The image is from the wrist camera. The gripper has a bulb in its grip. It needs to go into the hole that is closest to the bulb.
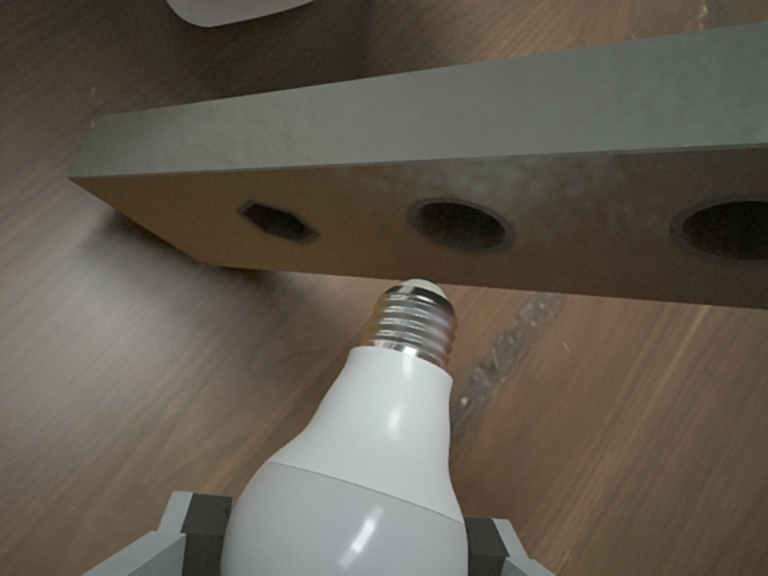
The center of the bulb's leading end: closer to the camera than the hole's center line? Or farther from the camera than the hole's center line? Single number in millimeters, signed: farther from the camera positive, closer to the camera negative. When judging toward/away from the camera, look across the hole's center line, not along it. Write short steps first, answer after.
Leading end at (425, 282), hole at (459, 226)
Gap along the axis ≈ 17.3 mm
Pushed straight in, it lands at (439, 231)
Its miss has a component of 9.8 px farther from the camera
Scale that way ≈ 1.45 px/mm
Offset = 9.8 / 1.45 = 6.8 mm
=> +6.8
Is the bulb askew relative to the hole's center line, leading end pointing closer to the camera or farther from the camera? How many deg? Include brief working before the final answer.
If it were straight, the bulb would be seen about 70° from end-on
It's seen about 65° from end-on
Its tail end leans 70 - 65 = 5° closer to the camera, so its leading end points farther from the camera
=> 5° farther
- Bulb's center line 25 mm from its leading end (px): (403, 359)
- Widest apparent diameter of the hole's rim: 93 px
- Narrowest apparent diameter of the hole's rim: 42 px
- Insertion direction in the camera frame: [0.28, -0.91, 0.32]
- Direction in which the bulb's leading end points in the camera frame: [0.28, -0.87, 0.39]
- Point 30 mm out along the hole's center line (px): (434, 320)
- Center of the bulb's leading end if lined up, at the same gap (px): (445, 279)
